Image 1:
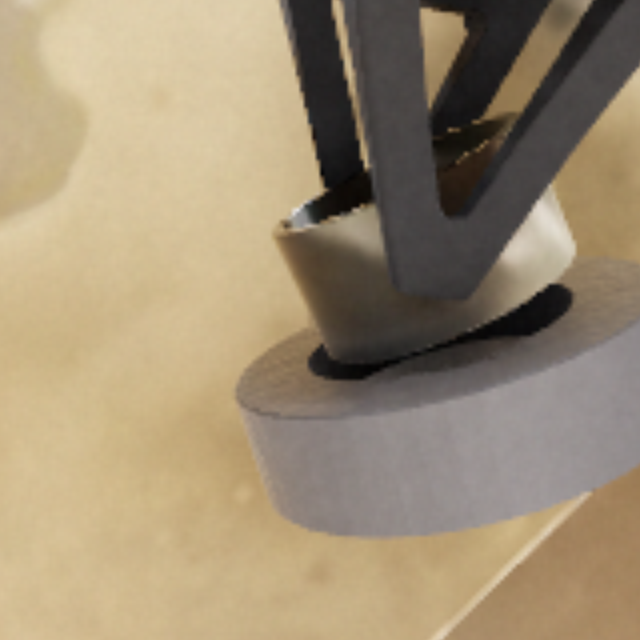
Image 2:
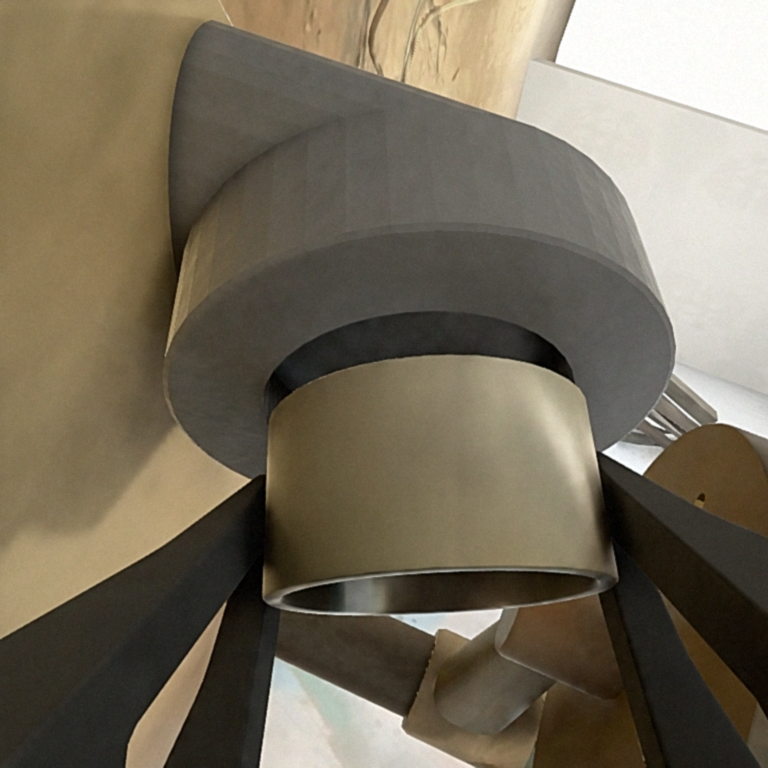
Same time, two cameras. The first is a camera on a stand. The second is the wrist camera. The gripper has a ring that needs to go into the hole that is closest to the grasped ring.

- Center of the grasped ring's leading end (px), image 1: [447, 300]
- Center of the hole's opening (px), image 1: [436, 327]
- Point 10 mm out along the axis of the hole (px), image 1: [424, 283]
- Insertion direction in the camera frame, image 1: [0.30, 0.91, 0.28]
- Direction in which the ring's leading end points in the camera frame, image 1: [0.44, 0.86, 0.26]
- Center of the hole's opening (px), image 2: [417, 410]
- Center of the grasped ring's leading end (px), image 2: [426, 425]
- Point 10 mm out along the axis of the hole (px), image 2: [421, 457]
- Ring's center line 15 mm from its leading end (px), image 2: [432, 507]
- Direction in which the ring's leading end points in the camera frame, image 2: [-0.04, -0.91, 0.42]
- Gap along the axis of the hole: 5.4 mm
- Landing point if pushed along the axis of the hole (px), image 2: [423, 399]
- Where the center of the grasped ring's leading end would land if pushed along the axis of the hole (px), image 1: [453, 323]
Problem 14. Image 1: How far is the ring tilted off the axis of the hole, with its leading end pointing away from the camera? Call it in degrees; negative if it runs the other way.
1
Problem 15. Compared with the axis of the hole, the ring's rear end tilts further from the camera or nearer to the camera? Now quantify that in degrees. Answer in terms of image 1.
Nearer, 1 deg
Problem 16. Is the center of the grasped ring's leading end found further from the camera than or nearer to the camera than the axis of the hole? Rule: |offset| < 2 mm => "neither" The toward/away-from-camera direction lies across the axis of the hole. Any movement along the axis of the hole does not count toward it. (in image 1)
neither
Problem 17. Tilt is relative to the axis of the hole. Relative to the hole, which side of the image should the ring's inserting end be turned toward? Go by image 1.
Left
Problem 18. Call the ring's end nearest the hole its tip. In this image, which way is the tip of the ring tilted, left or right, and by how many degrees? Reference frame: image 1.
Right, 9 degrees
